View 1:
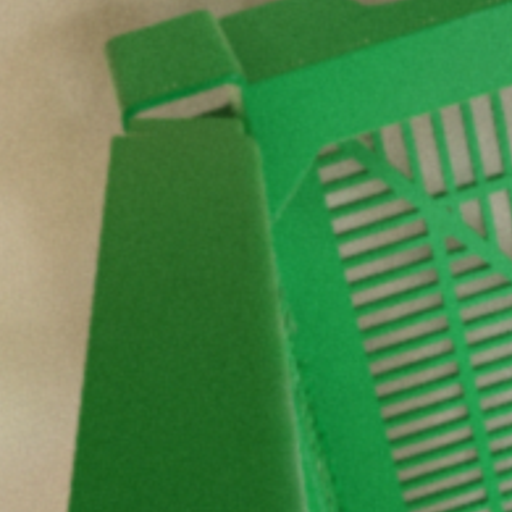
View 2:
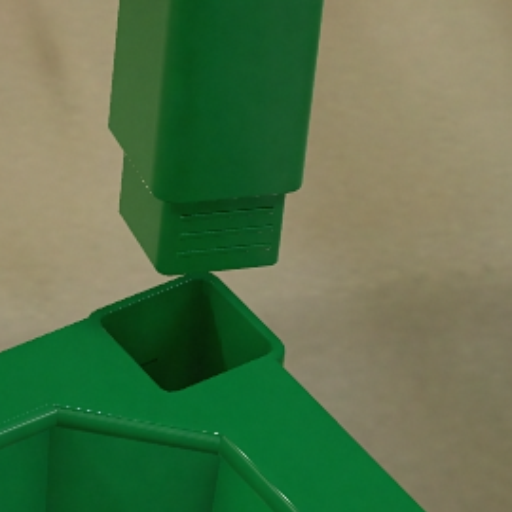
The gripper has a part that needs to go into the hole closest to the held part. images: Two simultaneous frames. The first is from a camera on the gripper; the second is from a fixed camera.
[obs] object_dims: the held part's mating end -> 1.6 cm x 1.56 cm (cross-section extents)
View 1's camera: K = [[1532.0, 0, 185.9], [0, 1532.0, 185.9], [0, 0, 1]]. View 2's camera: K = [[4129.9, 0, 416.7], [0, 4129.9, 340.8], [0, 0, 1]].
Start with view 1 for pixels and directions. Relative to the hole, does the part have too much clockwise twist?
Yes.

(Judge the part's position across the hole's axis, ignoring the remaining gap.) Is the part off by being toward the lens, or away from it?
Toward the lens, 3.2 mm.

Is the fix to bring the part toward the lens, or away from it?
Away from the lens, 3.2 mm.

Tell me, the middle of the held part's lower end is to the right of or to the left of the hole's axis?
Left

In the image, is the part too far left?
Yes

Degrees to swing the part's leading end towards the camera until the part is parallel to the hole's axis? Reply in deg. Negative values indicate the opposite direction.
8

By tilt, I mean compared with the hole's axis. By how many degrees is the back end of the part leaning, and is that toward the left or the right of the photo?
7°, toward the left.

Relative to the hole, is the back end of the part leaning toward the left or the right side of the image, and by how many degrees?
Toward the left side, 7 degrees
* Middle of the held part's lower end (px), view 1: (186, 170)
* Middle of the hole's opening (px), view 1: (198, 146)
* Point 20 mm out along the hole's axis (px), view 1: (223, 211)
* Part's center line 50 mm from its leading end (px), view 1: (188, 344)
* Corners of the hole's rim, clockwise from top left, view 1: (129, 115), (237, 81), (264, 176), (160, 209)
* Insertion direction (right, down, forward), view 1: [-0.16, -0.46, 0.88]
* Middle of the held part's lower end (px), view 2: (199, 239)
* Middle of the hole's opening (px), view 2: (186, 333)
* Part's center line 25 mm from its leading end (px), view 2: (218, 57)
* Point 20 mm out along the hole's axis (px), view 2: (195, 207)
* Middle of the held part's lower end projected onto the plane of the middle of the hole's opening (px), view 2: (194, 311)
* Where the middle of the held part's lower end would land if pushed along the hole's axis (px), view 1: (173, 134)
